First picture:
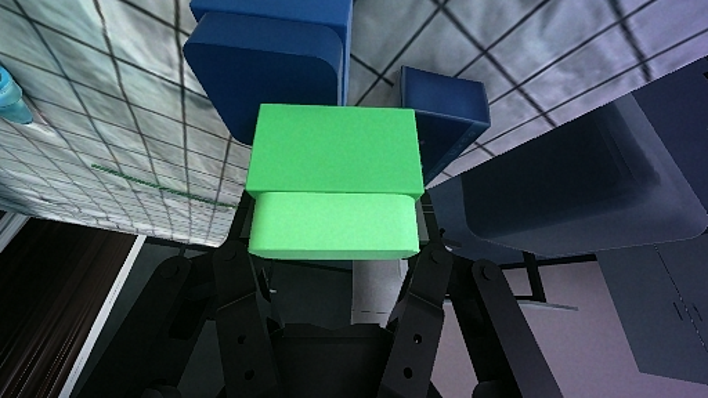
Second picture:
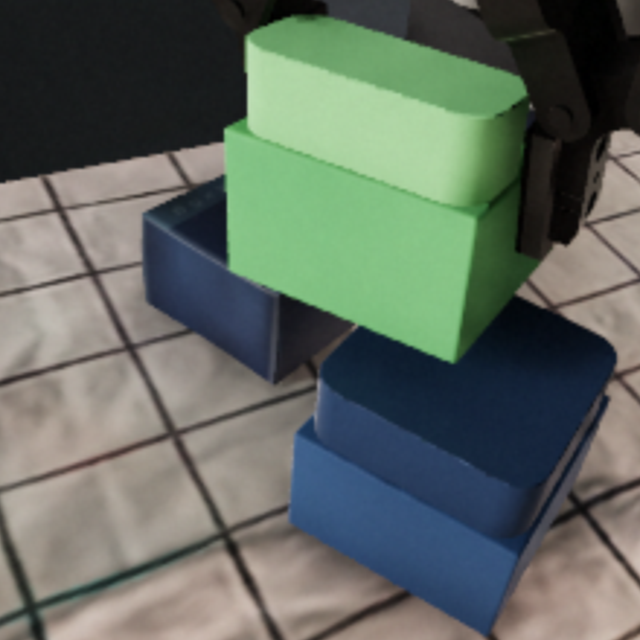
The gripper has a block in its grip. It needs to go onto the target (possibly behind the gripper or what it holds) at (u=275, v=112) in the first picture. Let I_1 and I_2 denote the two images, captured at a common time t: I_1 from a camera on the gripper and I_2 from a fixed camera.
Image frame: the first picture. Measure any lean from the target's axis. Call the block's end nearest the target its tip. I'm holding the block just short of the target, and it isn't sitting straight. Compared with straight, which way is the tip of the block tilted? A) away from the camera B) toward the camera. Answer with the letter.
B
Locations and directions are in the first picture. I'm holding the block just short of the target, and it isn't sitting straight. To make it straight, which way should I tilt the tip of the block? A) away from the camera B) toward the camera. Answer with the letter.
A
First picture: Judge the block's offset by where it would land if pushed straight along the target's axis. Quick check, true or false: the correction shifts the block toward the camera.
True
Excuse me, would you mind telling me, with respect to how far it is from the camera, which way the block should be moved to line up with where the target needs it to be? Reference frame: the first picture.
Nearer the camera
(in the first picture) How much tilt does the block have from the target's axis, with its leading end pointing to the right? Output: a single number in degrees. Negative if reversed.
-6
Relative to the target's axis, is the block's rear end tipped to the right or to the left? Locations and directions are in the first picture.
right
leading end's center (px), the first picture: [339, 149]
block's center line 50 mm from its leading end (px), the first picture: [336, 243]
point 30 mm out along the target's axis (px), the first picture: [259, 164]
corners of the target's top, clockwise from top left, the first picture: [170, 37], [339, 58], [337, 156], [236, 145]
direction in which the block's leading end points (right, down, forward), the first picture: [0.00, -0.93, 0.36]
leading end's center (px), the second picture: [402, 258]
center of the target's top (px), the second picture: [477, 360]
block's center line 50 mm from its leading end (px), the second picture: [421, 73]
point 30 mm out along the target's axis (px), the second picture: [501, 266]
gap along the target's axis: 6 mm
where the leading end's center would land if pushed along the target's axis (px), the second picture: [399, 277]
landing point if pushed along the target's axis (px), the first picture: [340, 139]
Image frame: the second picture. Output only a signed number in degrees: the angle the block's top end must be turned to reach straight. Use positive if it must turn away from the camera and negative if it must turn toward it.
-6
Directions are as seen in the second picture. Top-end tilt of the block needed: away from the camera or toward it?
The top end needs tilting 6° toward the camera.
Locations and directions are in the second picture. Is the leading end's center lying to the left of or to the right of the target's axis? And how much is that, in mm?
left, 24 mm
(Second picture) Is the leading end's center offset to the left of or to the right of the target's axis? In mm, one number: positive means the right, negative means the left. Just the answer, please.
-24
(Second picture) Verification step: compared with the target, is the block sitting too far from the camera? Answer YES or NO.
YES
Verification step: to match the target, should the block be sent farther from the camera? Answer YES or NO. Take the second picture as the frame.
NO
